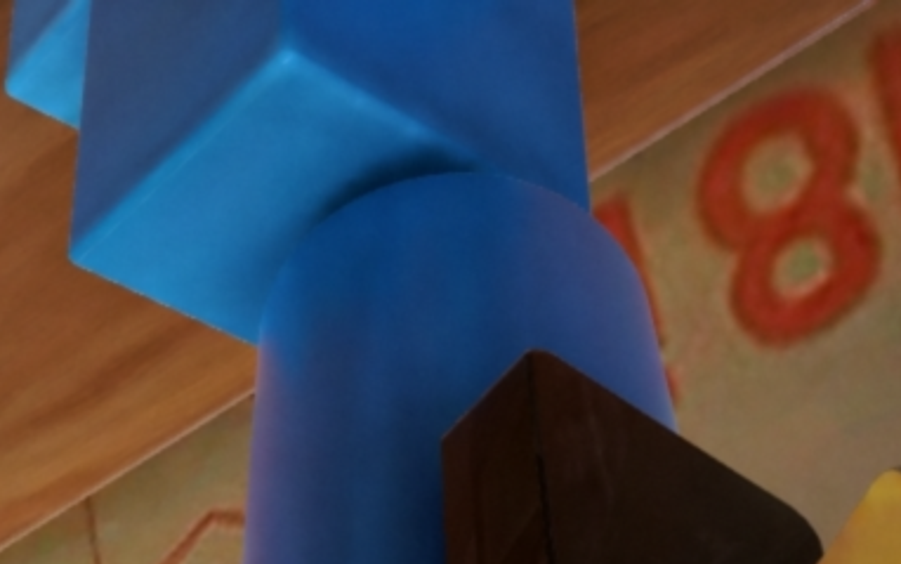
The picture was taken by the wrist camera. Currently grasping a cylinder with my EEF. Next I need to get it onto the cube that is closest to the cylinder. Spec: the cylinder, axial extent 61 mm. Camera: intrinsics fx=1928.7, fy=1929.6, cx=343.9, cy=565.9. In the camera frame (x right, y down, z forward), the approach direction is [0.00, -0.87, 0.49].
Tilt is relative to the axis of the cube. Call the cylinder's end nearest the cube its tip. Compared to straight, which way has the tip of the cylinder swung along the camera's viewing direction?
Away from the camera
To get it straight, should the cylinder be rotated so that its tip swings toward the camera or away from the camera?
Toward the camera
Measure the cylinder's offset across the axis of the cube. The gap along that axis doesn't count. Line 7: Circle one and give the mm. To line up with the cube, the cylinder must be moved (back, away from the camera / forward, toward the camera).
Forward, toward the camera, 2 mm
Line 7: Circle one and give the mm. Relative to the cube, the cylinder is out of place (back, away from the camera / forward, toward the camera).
Back, away from the camera, 2 mm
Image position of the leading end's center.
(454, 347)
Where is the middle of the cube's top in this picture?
(327, 247)
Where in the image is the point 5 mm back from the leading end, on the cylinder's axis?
(457, 383)
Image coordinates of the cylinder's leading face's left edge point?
(258, 351)
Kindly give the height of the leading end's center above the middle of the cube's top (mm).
8
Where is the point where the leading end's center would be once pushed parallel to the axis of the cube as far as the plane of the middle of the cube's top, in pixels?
(451, 261)
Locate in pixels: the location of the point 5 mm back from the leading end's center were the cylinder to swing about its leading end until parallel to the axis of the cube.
(456, 401)
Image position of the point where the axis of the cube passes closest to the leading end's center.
(327, 334)
